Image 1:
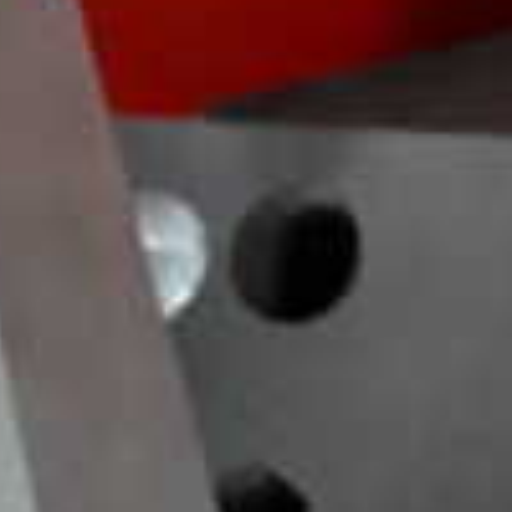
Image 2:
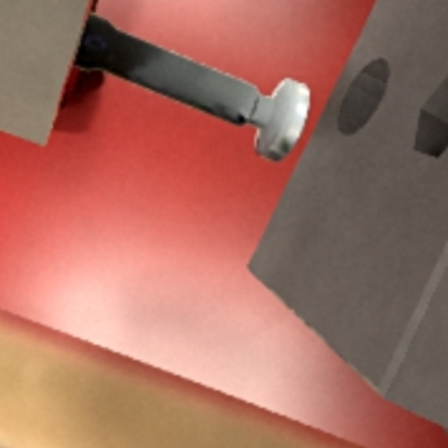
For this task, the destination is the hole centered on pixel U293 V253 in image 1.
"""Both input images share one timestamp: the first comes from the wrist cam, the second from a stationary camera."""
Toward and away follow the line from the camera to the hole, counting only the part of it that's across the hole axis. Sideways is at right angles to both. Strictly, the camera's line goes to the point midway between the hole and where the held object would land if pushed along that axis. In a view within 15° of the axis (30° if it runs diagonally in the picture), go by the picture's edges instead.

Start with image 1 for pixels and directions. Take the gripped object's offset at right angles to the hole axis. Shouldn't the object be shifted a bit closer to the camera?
Yes

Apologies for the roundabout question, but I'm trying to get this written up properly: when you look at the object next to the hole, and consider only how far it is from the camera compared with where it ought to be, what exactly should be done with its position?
Move it closer to the camera

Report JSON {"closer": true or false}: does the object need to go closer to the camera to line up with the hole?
{"closer": true}

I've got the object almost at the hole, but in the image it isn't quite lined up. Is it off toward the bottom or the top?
bottom

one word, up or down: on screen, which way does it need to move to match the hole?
up

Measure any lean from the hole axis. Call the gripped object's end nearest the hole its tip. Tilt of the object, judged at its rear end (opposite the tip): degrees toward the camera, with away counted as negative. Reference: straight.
-6°
